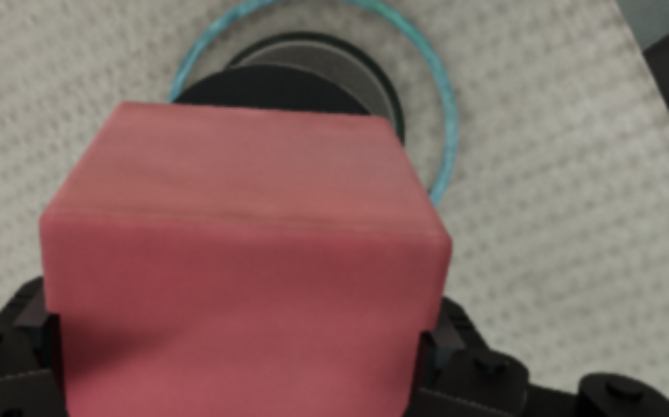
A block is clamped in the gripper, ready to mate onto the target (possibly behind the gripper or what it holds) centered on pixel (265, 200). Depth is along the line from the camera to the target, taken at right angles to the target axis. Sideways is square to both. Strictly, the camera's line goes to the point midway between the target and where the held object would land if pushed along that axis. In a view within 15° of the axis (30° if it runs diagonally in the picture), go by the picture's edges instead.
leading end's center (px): (243,228)
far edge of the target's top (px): (205,303)
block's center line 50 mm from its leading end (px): (235,335)
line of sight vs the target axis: 20 degrees
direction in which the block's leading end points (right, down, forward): [0.01, -0.39, 0.92]
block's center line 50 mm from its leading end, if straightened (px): (194,310)
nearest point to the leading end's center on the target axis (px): (247,232)

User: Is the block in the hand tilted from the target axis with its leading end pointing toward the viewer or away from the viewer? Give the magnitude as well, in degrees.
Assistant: toward, 1 degree

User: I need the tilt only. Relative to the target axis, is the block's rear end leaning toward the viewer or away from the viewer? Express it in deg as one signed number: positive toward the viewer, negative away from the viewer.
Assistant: -1

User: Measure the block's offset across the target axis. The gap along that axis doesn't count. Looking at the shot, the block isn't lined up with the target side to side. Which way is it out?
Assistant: Left

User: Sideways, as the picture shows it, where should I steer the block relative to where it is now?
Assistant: Further right

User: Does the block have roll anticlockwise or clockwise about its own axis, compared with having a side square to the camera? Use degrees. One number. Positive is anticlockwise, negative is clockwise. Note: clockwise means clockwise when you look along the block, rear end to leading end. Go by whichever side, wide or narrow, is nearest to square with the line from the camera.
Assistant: -1

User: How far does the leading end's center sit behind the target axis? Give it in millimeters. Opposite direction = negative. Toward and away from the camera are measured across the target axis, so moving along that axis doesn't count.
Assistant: -0.5
